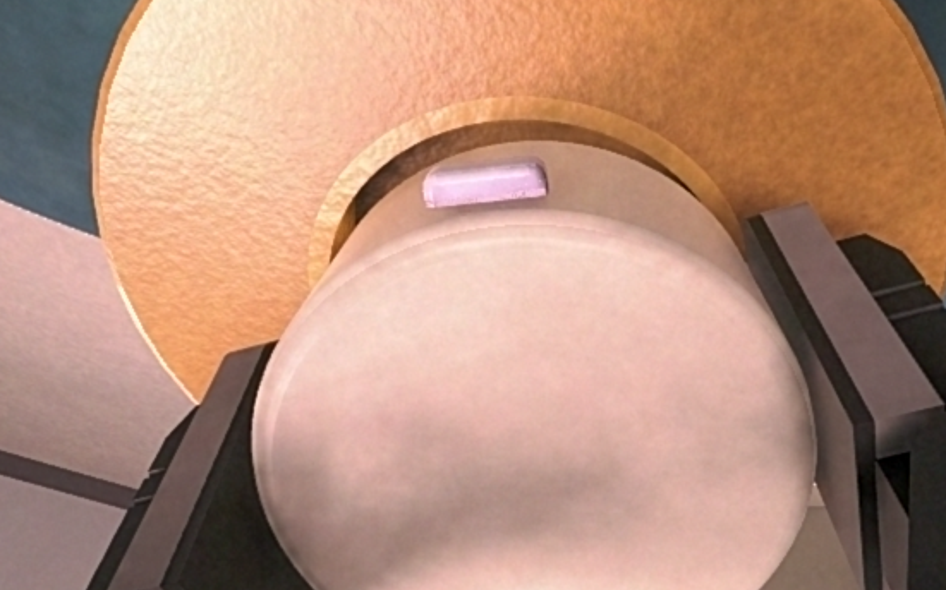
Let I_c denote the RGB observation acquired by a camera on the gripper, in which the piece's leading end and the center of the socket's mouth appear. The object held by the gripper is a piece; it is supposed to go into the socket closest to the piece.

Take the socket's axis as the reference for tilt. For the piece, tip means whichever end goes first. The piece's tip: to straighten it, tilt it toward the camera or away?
Toward, by 13.5°.
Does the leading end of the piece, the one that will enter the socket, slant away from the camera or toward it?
away
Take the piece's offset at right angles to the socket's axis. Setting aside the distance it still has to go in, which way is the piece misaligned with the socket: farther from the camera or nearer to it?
Nearer
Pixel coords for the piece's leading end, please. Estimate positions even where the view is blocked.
[543, 360]
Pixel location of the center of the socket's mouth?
[531, 307]
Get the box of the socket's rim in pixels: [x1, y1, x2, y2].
[328, 119, 730, 441]
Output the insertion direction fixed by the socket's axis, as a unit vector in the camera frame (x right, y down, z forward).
[0.01, -0.67, 0.74]
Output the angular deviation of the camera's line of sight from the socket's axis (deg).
38.0°
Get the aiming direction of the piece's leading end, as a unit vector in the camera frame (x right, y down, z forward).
[-0.02, -0.48, 0.88]
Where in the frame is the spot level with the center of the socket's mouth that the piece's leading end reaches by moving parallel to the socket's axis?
[547, 291]
